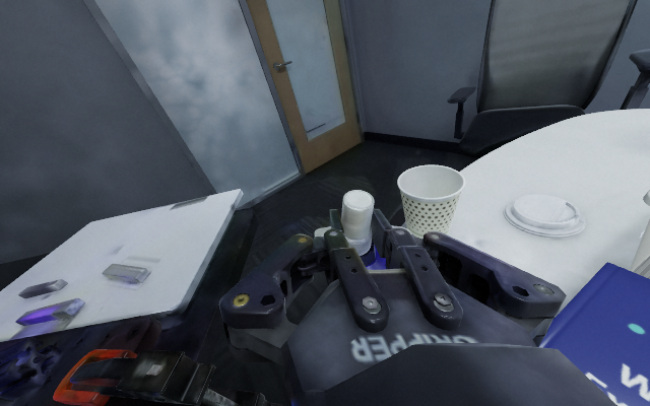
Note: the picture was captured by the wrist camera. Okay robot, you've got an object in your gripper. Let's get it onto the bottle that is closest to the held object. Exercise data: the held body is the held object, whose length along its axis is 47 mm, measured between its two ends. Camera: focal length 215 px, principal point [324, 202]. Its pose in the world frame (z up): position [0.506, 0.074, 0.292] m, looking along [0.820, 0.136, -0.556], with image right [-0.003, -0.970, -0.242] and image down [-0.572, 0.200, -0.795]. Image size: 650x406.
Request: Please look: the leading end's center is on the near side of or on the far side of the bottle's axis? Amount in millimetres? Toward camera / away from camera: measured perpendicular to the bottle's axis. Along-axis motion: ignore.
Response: 1 mm to the far side
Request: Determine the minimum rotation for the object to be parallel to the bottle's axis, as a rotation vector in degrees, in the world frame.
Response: [-14, 7, 0]
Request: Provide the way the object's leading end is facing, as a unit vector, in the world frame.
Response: [0.12, 0.24, -0.96]
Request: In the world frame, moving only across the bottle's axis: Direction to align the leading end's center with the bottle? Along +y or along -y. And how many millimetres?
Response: 5 mm -y
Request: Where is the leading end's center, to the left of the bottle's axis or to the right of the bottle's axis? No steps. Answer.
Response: Left
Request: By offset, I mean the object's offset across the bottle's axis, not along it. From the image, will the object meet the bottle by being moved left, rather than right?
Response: No
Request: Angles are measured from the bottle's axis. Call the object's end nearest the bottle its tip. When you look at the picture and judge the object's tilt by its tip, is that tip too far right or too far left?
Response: The tip is too far left.
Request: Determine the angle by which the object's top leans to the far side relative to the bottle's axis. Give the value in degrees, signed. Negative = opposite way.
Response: -8
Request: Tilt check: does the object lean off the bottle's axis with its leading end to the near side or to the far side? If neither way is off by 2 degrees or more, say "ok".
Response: Far side
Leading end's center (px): [353, 241]
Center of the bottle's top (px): [360, 246]
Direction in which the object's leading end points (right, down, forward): [0.00, 0.75, 0.67]
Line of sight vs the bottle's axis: 43 degrees
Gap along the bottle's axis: 6 mm
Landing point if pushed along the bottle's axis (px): [354, 246]
